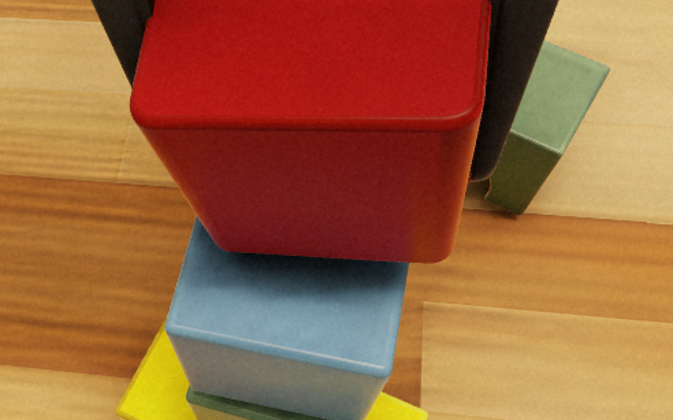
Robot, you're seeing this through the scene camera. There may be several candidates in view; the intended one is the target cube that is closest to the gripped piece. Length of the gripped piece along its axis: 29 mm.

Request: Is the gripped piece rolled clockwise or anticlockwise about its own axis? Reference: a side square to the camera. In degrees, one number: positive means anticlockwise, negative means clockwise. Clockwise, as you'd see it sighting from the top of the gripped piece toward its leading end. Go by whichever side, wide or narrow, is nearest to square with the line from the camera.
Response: -15

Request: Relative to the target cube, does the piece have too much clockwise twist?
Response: No.

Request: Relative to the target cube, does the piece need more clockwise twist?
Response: Yes.

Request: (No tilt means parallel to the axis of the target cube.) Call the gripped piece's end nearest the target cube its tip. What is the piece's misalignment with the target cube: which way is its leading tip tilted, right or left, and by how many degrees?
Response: Right, 9 degrees

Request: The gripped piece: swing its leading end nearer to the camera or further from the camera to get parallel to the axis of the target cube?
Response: nearer

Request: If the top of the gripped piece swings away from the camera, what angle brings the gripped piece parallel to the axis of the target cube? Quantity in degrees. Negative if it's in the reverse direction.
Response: 6

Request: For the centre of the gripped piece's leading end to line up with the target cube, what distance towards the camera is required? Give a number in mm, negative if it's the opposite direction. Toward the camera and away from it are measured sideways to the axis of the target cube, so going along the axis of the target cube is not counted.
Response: 11.3
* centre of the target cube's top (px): [297, 249]
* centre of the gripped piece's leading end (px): [339, 151]
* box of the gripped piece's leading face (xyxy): [210, 49, 470, 267]
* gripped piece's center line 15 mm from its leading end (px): [328, 78]
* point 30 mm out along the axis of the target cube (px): [307, 91]
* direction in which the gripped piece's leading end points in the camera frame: [0.24, 0.27, 0.93]
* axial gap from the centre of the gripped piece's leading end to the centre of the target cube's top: 5.9 mm
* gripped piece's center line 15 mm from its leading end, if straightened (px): [352, 66]
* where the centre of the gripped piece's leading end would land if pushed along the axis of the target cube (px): [335, 178]
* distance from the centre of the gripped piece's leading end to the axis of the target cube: 12.0 mm
